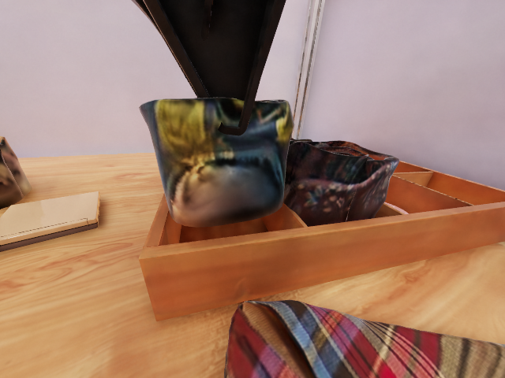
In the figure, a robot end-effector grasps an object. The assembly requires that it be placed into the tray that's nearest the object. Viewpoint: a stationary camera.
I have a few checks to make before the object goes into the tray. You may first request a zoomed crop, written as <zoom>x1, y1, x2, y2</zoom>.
<zoom>110, 20, 400, 310</zoom>
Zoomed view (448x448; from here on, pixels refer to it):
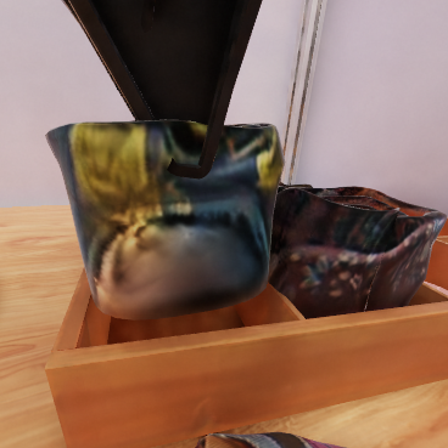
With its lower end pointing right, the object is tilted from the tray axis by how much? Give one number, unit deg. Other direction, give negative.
+4
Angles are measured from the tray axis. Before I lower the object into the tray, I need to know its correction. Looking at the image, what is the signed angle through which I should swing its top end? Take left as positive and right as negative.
-4°
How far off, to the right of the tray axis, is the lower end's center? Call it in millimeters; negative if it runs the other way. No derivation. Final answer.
-2.0
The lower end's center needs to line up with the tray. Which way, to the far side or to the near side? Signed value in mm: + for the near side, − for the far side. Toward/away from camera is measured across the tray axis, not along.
+5.6
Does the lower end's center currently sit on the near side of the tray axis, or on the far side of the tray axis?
far side
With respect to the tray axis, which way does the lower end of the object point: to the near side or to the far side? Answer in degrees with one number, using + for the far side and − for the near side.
+1
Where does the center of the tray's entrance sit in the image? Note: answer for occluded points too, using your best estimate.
(184, 279)
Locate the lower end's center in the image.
(180, 266)
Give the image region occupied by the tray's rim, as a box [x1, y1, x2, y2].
[74, 245, 302, 350]
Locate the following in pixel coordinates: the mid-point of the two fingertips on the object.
(151, 157)
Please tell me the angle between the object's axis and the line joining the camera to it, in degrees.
63
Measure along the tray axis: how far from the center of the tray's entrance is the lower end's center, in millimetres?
4.4 mm
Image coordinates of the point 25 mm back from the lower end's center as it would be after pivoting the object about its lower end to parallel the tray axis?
(180, 217)
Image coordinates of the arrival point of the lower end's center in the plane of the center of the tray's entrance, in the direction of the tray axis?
(180, 274)
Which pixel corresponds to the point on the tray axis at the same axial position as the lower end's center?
(184, 271)
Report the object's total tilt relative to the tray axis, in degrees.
5
